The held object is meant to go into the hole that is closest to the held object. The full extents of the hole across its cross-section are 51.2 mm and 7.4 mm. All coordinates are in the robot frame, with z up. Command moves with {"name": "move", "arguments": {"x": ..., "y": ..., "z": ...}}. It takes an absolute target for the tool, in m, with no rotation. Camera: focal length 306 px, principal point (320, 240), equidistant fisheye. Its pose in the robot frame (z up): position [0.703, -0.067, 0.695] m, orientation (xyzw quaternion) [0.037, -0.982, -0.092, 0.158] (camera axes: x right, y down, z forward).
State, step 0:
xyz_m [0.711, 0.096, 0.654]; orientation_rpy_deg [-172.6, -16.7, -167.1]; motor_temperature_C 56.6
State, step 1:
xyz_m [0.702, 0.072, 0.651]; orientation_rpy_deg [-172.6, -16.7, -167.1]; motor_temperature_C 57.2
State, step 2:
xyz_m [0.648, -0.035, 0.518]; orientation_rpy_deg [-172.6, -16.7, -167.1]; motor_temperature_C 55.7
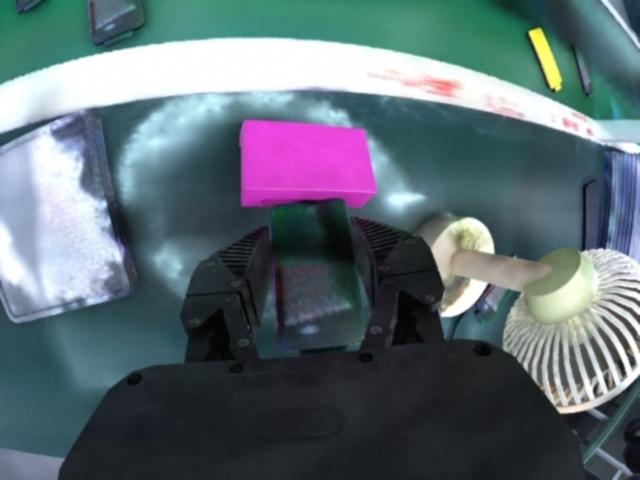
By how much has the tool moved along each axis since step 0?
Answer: [-0.063, -0.131, -0.136]
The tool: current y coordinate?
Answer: -0.035
